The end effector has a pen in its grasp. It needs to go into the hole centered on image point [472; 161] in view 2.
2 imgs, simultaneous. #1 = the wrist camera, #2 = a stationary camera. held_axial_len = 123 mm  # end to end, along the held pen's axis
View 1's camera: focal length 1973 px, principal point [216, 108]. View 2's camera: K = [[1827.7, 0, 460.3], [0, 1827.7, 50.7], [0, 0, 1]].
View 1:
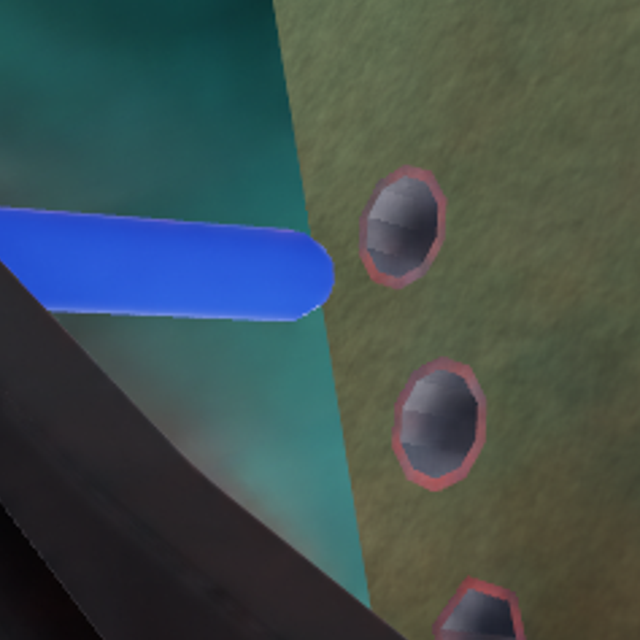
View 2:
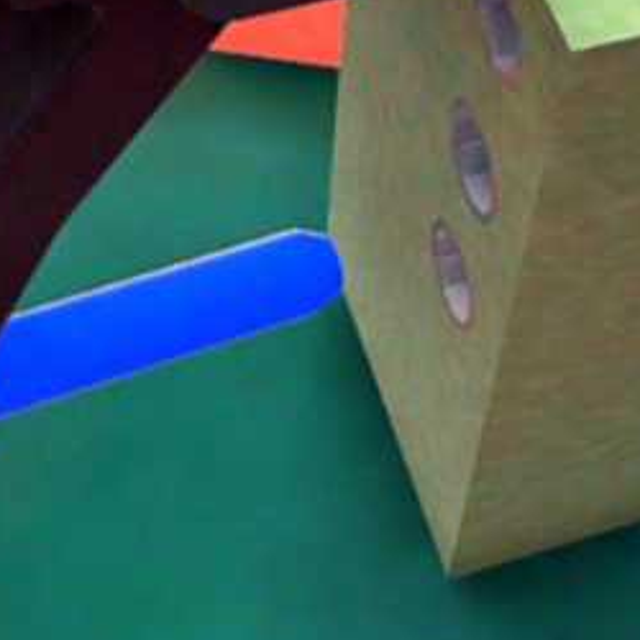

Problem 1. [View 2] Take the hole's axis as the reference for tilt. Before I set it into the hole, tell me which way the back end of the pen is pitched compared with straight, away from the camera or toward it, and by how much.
Toward the camera by 8°

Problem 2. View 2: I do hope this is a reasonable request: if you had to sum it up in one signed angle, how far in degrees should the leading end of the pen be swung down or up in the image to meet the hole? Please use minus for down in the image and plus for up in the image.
-3°

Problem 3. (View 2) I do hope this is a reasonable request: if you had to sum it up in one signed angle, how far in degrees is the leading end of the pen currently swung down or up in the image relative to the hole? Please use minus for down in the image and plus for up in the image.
+3°

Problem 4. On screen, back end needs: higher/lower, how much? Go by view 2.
Higher, 3°

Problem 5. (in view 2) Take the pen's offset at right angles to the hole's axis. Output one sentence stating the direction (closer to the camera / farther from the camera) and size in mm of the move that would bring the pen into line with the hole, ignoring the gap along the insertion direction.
Move it 9.9 mm closer to the camera.

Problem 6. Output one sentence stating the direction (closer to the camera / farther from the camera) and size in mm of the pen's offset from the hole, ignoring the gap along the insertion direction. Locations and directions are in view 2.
The pen is 9.9 mm farther from the camera.

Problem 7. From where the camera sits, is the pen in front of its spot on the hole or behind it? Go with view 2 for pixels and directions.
behind

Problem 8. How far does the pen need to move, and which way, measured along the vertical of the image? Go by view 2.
5.8 mm toward the top

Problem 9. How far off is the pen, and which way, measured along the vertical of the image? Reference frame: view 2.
5.8 mm toward the bottom

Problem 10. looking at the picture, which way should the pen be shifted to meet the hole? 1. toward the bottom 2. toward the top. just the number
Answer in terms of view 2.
2
